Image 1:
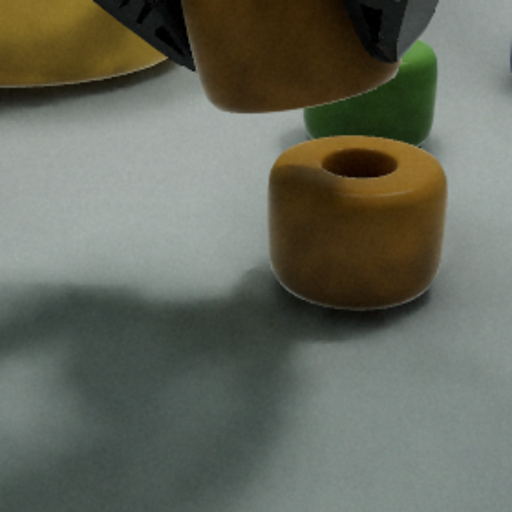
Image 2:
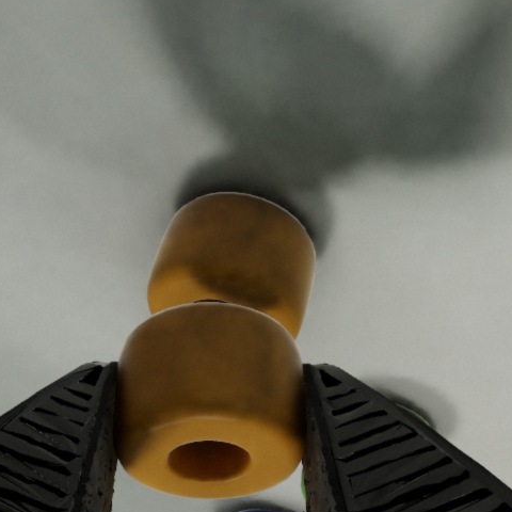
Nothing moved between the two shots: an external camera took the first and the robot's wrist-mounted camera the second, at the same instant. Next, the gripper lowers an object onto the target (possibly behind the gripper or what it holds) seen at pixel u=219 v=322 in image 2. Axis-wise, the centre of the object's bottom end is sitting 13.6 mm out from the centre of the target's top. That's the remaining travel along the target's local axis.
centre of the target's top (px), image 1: (359, 162)
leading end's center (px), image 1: (305, 91)
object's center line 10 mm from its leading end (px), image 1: (292, 16)
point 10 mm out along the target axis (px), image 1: (361, 97)
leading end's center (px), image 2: (210, 349)
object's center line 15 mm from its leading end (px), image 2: (209, 436)
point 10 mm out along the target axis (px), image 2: (205, 370)
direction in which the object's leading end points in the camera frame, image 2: [0.01, -0.77, 0.64]
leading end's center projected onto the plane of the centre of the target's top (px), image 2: (231, 280)
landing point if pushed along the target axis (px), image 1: (304, 184)
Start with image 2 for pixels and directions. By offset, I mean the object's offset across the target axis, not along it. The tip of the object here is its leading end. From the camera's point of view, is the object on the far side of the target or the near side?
The near side
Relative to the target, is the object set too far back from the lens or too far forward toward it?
Too far forward toward the lens, 12.2 mm.
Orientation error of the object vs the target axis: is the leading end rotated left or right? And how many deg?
left, 13°
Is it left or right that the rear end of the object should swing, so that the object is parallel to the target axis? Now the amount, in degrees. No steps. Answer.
left, 13°
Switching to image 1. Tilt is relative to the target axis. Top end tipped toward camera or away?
away
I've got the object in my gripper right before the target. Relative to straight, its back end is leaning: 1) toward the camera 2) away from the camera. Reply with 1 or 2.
2
